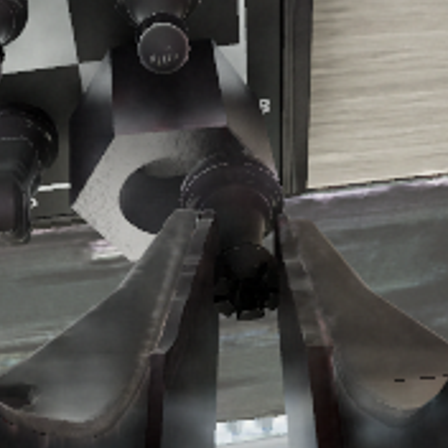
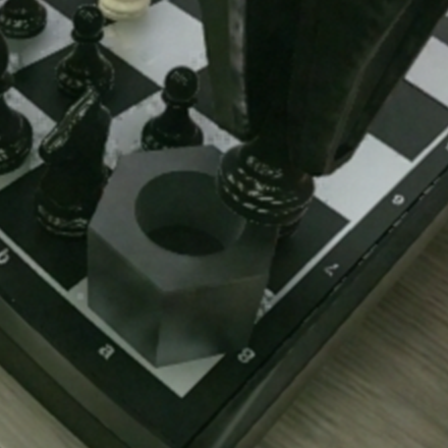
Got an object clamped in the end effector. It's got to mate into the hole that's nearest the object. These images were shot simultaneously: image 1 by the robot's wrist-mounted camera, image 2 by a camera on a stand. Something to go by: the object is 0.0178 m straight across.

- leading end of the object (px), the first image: (229, 191)
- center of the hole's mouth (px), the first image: (175, 198)
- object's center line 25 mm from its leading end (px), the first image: (246, 285)
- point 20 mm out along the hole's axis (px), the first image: (185, 282)
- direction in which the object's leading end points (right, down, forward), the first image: [-0.15, -0.58, 0.80]
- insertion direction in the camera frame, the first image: [-0.17, -0.72, 0.68]
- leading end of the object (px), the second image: (260, 195)
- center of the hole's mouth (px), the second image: (190, 211)
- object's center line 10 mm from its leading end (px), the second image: (277, 150)
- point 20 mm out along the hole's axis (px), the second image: (205, 130)
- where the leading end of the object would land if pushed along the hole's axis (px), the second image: (253, 220)
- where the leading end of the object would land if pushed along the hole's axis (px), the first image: (225, 164)
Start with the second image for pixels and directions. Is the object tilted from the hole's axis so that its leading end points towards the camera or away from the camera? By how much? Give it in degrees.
towards, 9.7°
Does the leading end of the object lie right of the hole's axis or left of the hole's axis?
right
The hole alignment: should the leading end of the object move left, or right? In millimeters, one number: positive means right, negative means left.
-12
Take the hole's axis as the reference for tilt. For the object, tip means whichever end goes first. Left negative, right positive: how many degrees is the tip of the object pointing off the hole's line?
-4.6°
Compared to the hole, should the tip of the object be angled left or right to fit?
Right.
